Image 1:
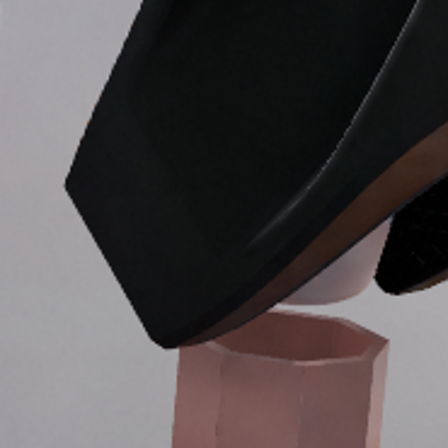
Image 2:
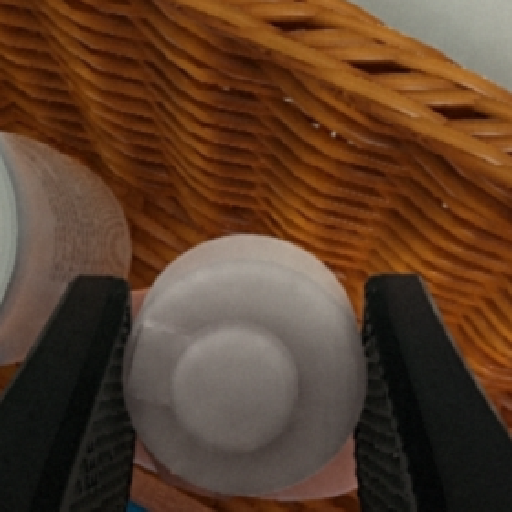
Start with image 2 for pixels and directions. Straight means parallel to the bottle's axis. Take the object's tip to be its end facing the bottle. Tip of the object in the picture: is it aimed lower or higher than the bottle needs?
higher
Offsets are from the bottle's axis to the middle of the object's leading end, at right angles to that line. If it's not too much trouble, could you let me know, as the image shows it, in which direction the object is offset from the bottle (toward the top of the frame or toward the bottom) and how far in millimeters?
Toward the top of the frame, 9.5 mm
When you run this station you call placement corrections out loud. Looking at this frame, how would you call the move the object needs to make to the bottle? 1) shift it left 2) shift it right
1
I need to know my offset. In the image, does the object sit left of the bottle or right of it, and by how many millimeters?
Right of it, 3.9 mm
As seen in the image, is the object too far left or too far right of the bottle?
Too far right
